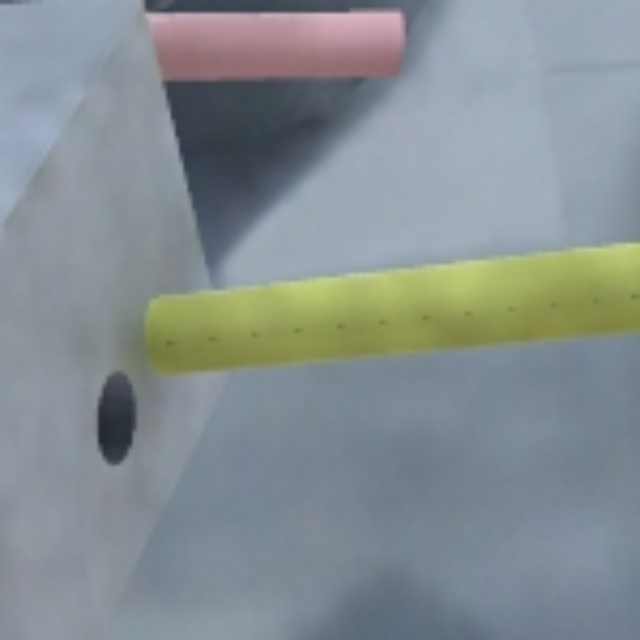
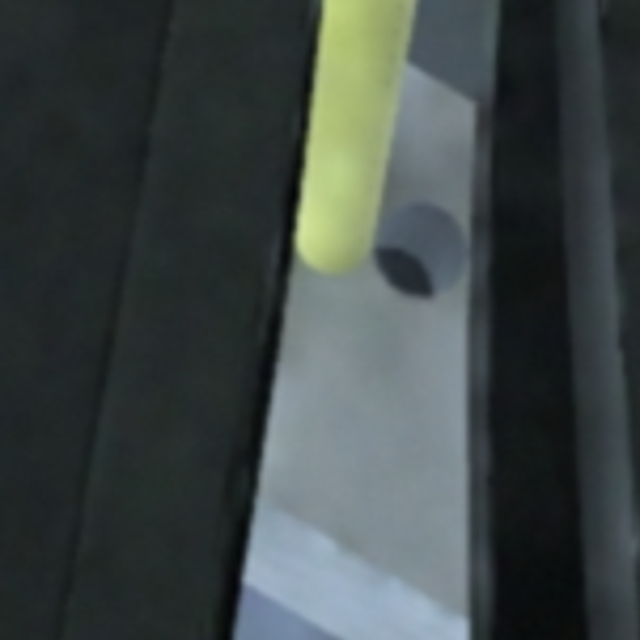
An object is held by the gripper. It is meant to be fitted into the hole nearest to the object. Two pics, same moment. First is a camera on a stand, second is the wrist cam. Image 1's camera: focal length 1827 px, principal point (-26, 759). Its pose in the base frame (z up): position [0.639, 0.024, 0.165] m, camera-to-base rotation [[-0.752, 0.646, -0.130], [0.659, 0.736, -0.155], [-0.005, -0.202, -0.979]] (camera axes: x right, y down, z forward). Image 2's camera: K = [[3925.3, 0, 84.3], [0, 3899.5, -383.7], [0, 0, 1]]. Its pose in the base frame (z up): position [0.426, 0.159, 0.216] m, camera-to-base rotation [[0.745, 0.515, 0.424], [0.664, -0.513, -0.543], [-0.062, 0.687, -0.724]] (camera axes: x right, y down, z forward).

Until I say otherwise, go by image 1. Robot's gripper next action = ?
Tilt the object's tail end 6° down in the image, pivoting on its leading end. Move the object 6.3 mm down in the image and 3.0 mm closer to the camera. Then push it straight in.
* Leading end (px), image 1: (159, 337)
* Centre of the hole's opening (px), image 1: (116, 418)
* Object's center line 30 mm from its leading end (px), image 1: (560, 295)
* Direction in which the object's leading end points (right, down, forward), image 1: [-0.89, -0.01, 0.46]
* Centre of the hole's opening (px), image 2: (421, 249)
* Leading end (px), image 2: (333, 234)
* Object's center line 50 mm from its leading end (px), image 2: (353, 80)
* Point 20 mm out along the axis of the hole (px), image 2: (466, 193)
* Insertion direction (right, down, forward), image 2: [-0.08, 0.35, 0.93]
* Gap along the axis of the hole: 1.9 mm
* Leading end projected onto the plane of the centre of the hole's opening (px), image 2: (330, 239)
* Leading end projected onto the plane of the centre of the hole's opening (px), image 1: (136, 336)
